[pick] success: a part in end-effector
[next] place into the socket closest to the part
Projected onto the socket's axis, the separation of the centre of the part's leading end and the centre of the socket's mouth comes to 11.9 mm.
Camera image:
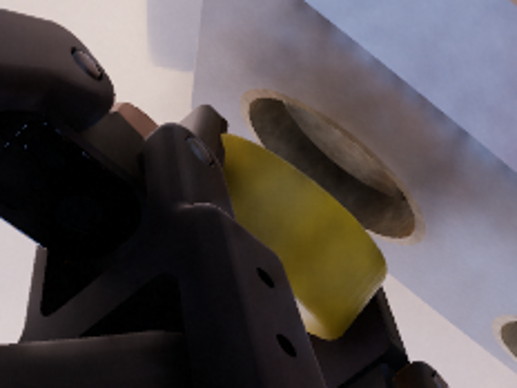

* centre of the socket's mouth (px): (328, 171)
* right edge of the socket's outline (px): (408, 236)
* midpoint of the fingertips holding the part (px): (257, 215)
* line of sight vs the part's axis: 76°
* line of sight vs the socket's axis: 72°
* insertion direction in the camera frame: [0.65, -0.66, 0.38]
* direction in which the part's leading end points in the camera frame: [0.65, -0.66, 0.37]
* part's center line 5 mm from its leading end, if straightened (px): (283, 226)
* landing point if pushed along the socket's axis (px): (338, 160)
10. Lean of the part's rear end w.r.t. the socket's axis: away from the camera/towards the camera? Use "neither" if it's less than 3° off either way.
neither
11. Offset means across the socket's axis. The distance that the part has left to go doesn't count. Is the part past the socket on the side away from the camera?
No
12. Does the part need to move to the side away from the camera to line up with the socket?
Yes
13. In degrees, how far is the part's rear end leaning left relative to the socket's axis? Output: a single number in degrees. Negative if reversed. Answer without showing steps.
0
